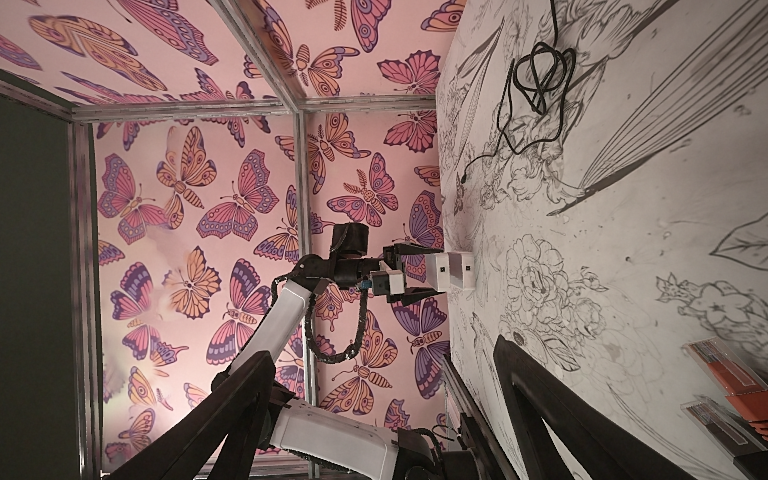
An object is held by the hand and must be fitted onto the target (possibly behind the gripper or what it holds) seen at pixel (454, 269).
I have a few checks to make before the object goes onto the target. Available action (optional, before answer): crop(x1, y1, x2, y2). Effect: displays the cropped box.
crop(400, 230, 500, 330)
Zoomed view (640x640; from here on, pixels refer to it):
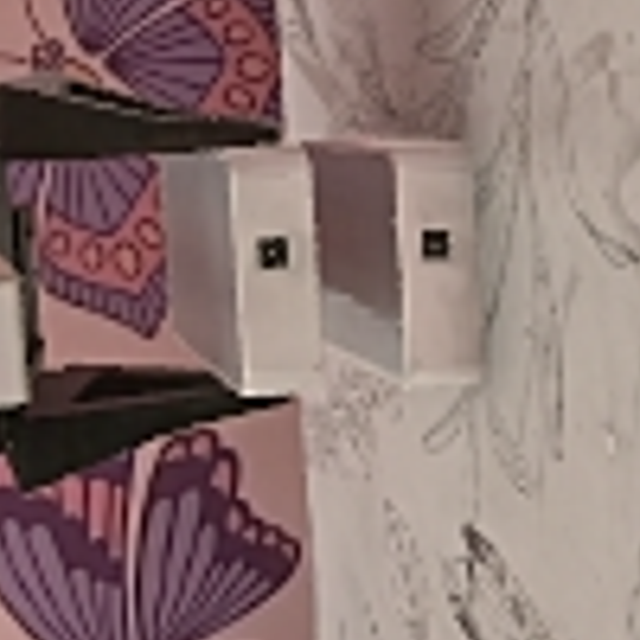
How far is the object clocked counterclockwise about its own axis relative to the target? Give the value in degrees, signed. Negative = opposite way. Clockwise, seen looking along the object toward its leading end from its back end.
-1.9
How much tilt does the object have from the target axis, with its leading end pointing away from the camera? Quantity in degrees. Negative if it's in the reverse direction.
0.6
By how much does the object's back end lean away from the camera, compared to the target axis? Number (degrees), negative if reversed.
-0.6
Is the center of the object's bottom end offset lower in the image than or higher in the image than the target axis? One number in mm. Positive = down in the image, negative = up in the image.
-2.2
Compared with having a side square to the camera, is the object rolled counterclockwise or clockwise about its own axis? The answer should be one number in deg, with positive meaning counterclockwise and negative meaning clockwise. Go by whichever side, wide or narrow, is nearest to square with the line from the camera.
-7.7
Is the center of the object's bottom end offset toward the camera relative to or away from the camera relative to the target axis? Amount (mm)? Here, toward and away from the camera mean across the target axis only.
Unclear from this view: somewhere between 15.0 mm toward and 13.0 mm away. A closer look or another angle would help.
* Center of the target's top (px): (346, 252)
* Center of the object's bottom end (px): (271, 248)
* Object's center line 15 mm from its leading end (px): (221, 252)
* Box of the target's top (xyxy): [296, 138, 409, 393]
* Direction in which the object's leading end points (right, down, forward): [1.00, -0.07, 0.02]
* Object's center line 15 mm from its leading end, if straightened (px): (221, 251)
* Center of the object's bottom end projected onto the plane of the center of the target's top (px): (357, 244)
